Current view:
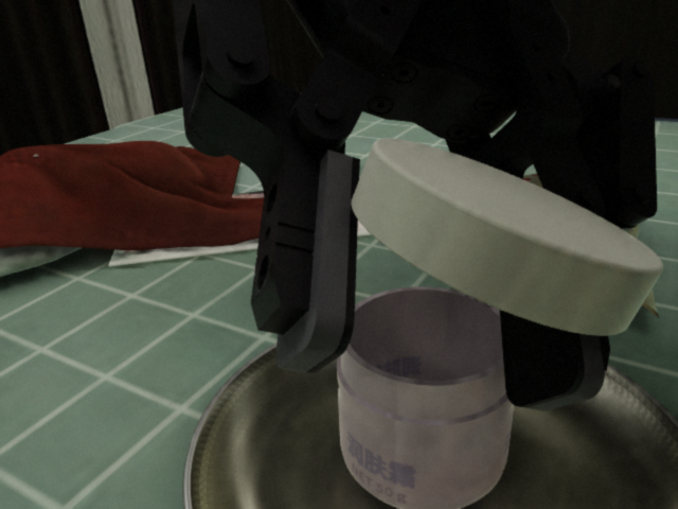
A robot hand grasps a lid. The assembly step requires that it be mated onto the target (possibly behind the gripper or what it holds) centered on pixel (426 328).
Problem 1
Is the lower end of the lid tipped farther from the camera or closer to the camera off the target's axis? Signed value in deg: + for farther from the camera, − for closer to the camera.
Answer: -9
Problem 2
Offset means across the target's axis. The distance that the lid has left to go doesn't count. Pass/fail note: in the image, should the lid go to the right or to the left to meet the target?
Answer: To the left
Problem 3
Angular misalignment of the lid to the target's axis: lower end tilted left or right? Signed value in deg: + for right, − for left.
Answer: -21
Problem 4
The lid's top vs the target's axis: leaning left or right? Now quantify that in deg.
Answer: 21 degrees right
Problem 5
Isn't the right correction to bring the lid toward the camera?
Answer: No
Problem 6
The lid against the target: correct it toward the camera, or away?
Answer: away
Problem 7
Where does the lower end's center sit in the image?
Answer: (485, 252)
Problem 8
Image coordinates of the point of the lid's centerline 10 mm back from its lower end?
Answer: (509, 202)
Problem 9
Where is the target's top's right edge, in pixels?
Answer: (517, 335)
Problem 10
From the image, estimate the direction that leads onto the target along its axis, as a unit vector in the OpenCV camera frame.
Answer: [0.04, 0.89, 0.45]
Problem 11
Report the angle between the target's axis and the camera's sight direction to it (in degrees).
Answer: 56
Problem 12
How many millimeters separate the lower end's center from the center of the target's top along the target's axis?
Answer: 37.1 mm
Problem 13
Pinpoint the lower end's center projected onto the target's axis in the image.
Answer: (430, 194)
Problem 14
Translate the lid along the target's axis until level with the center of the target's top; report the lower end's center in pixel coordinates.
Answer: (472, 408)
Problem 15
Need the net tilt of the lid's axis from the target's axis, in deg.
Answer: 23
